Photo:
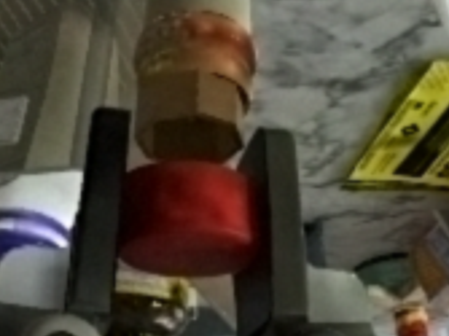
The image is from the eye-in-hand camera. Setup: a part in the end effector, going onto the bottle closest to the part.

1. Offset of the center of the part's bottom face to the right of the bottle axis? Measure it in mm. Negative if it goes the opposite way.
-0.5
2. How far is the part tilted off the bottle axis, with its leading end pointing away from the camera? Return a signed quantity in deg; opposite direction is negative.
0
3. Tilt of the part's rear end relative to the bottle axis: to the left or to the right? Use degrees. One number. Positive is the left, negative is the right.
1
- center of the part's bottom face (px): (184, 192)
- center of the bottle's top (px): (188, 142)
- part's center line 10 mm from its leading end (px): (182, 241)
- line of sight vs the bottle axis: 58°
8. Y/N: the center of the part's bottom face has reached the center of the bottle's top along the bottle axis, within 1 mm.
no
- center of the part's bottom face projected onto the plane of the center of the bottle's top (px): (186, 149)
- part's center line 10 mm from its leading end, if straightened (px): (182, 241)
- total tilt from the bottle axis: 1°
